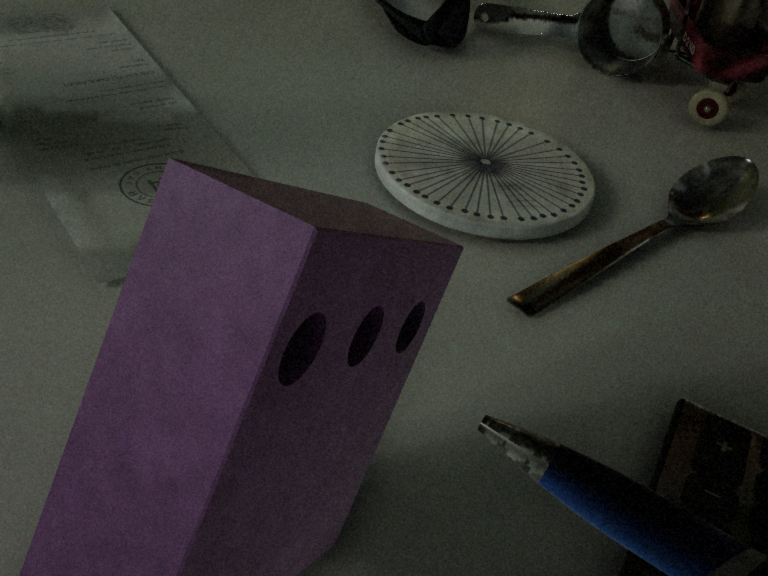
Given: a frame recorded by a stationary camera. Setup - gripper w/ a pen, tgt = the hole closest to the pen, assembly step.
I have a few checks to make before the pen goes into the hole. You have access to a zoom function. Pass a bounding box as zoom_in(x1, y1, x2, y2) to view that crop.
zoom_in(290, 200, 660, 570)
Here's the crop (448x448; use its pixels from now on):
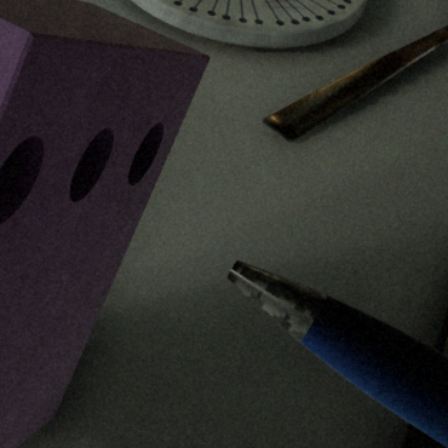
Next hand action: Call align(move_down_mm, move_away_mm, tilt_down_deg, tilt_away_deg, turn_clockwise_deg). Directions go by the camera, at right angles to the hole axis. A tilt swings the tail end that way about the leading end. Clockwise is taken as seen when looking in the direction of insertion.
align(-4.3, -4.5, -4, -4, 0)
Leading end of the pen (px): [232, 268]
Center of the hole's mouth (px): [92, 165]
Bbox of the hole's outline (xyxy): [69, 128, 113, 202]
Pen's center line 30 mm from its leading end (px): [407, 376]
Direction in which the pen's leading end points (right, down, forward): [-0.83, -0.49, 0.26]
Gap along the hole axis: 27.0 mm
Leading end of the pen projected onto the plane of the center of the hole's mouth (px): [87, 192]
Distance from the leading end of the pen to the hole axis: 6.2 mm
